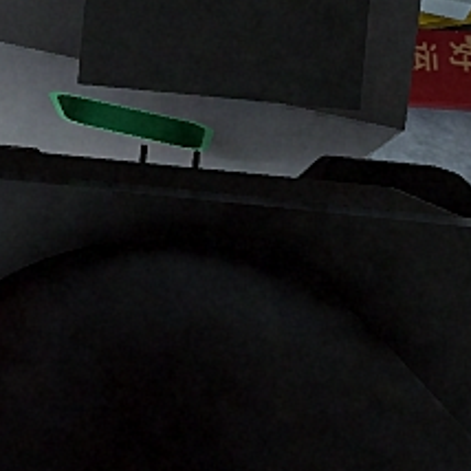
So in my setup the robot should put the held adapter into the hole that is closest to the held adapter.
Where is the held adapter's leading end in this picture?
[170, 151]
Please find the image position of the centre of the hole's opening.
[131, 123]
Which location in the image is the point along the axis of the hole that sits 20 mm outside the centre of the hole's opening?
[111, 201]
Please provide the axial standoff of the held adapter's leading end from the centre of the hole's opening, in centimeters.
0.42 cm
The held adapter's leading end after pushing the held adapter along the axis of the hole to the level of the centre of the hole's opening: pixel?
[174, 135]
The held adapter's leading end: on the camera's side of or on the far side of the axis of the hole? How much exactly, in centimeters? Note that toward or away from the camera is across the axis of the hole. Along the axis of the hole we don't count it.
Hard to tell from this view: somewhere between 0.50 cm to the camera's side and 0.50 cm to the far side. A closer look or another angle would help.
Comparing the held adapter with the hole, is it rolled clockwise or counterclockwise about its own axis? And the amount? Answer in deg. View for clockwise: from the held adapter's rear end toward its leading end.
0 degrees
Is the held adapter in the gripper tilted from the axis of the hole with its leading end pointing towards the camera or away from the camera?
Away
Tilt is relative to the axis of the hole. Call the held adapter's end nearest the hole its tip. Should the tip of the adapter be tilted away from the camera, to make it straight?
No
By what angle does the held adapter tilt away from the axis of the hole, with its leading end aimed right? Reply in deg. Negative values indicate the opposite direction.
-6
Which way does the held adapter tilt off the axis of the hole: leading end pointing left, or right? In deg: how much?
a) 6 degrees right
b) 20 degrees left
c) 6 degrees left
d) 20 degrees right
c
